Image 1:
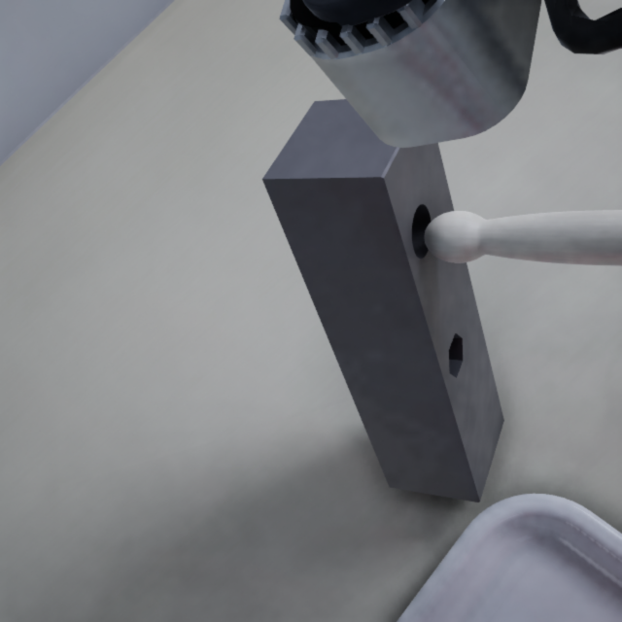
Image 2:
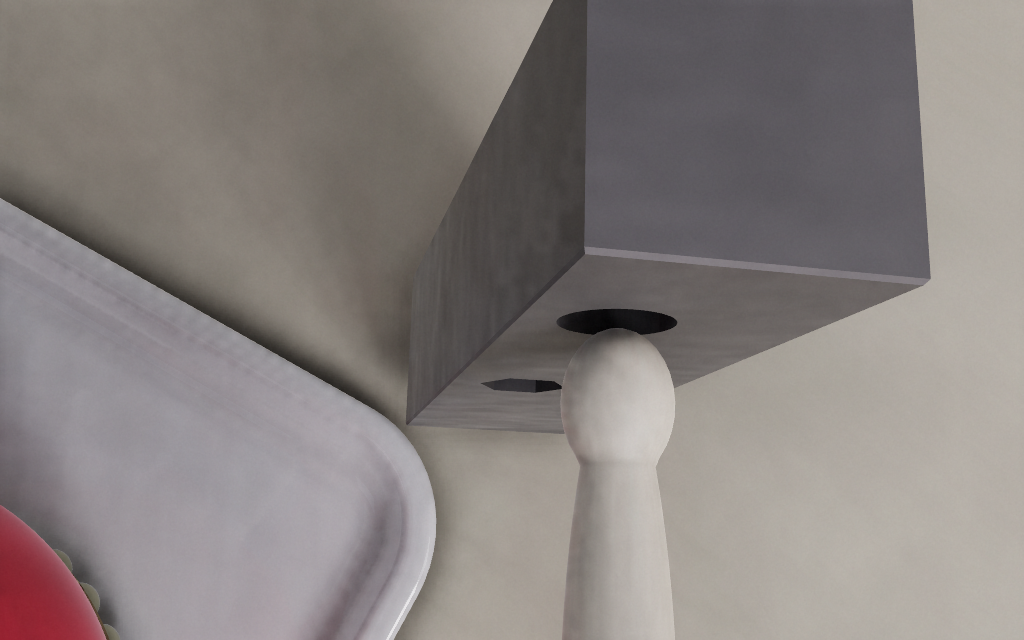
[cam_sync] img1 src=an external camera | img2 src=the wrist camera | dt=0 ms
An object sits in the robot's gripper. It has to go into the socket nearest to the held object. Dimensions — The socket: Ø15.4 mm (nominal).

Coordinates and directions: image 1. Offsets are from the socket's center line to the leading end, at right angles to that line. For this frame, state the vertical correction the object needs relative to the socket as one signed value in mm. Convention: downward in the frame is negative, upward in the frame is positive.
+1.5 mm
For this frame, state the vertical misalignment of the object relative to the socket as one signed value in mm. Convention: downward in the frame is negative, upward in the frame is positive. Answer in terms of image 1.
-1.5 mm
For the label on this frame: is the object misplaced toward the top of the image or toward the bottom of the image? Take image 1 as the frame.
Bottom
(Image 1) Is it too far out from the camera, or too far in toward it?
Too far out from the camera, 2.6 mm.
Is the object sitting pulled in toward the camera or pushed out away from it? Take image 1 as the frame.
Pushed out away from the camera, 2.6 mm.
